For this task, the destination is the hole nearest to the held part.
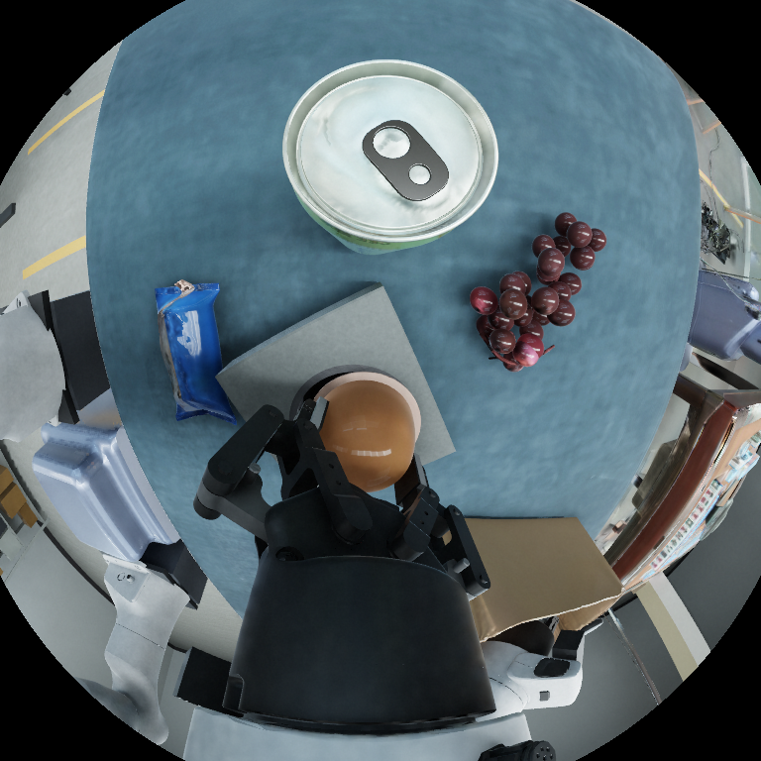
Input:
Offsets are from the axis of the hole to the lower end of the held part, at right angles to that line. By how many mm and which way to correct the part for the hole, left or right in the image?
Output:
7.7 mm left

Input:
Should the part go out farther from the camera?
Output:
Yes

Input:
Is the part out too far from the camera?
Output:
No

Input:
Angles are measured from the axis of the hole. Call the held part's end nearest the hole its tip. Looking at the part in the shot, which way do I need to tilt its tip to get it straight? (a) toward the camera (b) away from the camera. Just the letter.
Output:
a

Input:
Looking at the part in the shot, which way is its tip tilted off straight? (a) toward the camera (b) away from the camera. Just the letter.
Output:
b

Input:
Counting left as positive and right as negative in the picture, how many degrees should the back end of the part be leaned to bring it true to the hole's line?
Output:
-2°

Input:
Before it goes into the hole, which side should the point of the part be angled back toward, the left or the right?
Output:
It should be angled back toward the left.
